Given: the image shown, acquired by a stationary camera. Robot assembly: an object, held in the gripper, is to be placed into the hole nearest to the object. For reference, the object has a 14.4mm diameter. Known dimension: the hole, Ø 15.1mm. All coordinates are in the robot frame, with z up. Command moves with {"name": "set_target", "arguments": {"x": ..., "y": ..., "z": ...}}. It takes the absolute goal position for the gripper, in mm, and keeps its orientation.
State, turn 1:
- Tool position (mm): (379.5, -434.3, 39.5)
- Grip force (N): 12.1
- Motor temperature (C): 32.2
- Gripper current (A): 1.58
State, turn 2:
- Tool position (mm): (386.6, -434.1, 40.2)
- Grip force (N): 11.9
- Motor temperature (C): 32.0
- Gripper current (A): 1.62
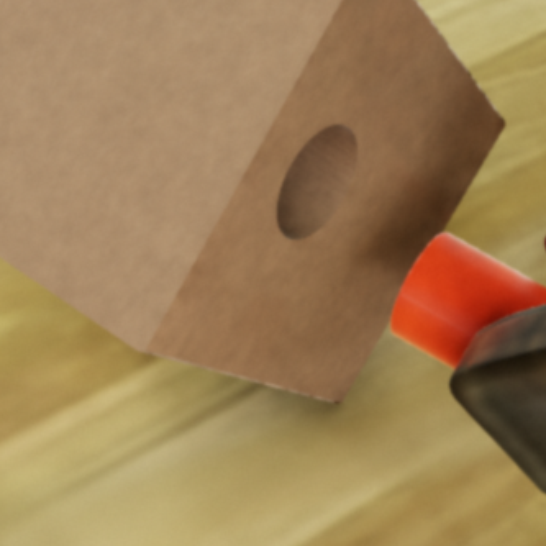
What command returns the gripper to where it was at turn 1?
{"name": "set_target", "arguments": {"x": 379.5, "y": -434.3, "z": 39.5}}
